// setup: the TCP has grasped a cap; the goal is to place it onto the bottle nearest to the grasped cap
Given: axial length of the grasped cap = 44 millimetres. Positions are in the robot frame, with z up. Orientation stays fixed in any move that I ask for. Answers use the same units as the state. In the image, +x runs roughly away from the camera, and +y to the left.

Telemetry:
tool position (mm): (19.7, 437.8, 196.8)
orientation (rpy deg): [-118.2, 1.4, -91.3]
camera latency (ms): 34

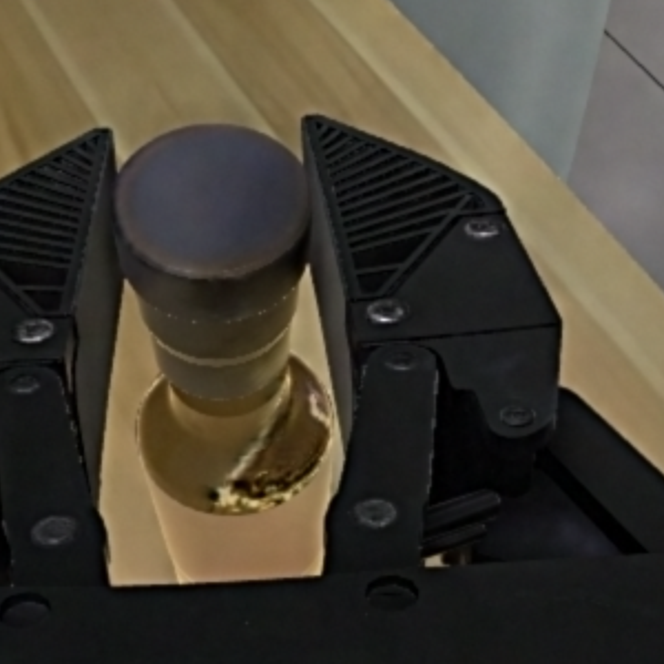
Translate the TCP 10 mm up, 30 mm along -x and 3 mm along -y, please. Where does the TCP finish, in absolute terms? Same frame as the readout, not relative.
(-10.3, 434.8, 206.8)
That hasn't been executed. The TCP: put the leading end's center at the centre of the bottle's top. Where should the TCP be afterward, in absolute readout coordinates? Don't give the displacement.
(22.7, 437.4, 182.3)
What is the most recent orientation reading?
[-118.2, 1.4, -91.3]
